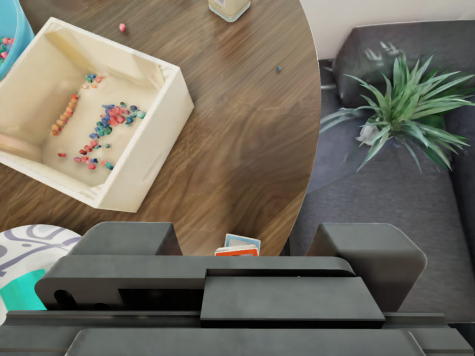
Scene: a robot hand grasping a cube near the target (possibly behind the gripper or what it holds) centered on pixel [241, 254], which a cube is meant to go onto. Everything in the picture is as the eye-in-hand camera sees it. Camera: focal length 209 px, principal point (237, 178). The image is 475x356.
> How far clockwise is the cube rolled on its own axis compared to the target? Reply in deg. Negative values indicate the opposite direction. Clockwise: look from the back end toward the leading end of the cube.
-16

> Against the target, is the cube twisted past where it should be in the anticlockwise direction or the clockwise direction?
anticlockwise

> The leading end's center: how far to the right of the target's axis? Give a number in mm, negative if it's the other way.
-2.5

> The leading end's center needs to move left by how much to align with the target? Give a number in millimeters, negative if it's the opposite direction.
-2.5

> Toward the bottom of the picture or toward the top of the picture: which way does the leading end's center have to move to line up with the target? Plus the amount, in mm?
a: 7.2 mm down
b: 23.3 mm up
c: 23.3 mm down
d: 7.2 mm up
d

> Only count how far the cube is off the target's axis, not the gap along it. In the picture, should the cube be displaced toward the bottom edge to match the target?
No

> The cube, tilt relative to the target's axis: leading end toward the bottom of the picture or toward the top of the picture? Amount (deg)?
Hard to tell from this view: probably between 15° up and 30° down. A closer look or another angle would help.

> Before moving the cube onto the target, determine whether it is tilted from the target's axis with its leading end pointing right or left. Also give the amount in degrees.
Can't tell exactly from this view: somewhere between 17° left and 28° right. A closer look or another angle would help.

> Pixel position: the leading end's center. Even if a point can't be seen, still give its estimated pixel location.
(238, 265)

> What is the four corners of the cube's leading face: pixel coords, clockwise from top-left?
(217, 247), (254, 243), (258, 283), (221, 288)

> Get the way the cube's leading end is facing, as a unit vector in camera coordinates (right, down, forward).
[0.00, 0.19, 0.98]

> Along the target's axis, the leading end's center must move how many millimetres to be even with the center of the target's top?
Hard to tell from nearly end-on: probably 0 to 14 mm. A look from the side would settle it.

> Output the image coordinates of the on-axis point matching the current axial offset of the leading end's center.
(241, 256)

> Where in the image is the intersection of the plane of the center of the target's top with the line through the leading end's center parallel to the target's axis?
(238, 263)
